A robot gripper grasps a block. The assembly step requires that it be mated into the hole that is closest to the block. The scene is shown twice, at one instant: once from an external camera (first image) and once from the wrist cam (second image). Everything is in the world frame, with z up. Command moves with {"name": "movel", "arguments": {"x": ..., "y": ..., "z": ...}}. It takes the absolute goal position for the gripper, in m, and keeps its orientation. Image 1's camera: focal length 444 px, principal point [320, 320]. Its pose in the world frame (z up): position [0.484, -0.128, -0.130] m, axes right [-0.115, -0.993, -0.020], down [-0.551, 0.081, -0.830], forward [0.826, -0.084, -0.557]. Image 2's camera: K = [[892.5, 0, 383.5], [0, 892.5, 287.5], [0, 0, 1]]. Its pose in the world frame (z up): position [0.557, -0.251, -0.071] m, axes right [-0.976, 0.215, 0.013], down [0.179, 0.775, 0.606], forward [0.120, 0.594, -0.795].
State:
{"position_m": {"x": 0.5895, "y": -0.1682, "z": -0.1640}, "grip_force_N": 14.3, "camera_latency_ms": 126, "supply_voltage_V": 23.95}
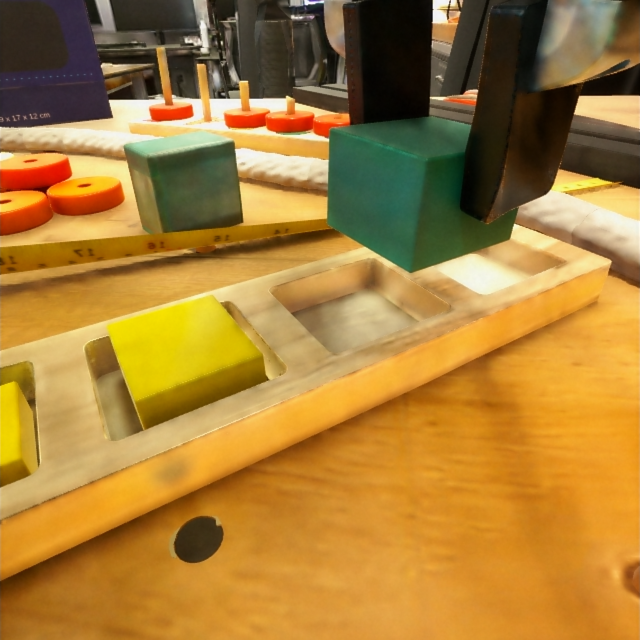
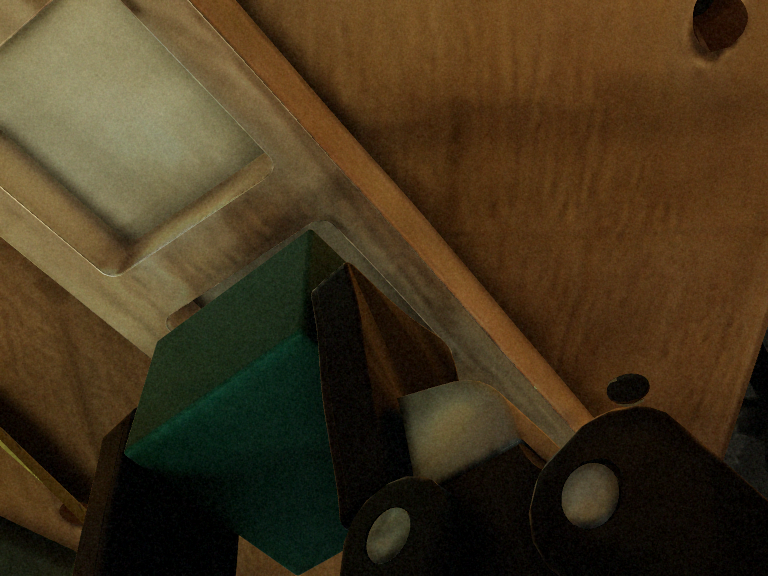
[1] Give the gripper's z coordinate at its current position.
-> -0.1640
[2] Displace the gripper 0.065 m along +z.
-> {"name": "movel", "arguments": {"x": 0.5895, "y": -0.1682, "z": -0.0990}}
